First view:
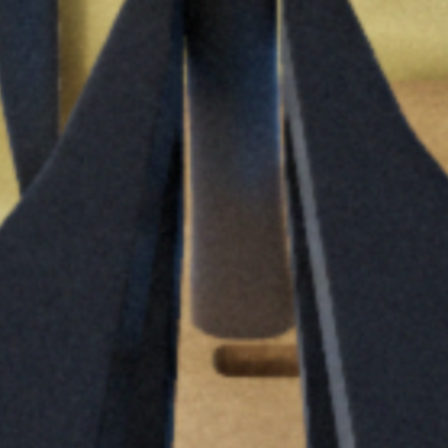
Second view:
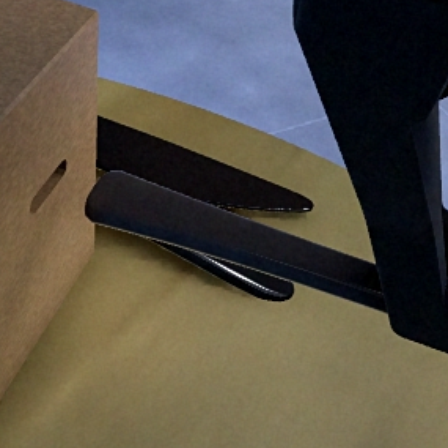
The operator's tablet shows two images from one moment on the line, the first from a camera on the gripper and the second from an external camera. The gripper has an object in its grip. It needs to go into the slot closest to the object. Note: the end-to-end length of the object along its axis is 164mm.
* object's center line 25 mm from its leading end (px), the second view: (211, 232)
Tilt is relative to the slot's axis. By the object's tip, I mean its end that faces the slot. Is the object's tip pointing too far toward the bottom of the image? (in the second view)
Yes
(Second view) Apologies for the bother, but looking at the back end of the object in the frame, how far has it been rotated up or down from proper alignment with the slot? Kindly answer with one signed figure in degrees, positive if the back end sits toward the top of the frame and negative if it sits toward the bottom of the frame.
+1.6°
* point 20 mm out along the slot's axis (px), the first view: (266, 279)
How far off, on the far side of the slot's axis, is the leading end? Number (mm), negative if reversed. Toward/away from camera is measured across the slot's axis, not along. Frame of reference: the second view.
2.0
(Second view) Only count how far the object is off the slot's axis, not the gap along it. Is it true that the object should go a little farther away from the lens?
No
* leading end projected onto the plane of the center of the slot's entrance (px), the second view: (56, 177)
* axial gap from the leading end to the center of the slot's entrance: 8.6 mm
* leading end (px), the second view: (94, 192)
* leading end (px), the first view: (244, 325)
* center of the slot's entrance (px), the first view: (268, 360)
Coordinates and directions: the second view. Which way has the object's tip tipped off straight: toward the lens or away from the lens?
Away from the lens, by 2.0°.
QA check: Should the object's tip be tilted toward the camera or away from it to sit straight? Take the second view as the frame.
The tip should be tilted 2.0° toward the camera.
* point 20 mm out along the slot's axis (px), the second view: (140, 221)
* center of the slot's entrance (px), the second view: (49, 186)
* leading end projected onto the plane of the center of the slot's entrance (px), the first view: (245, 359)
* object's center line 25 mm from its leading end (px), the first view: (241, 223)
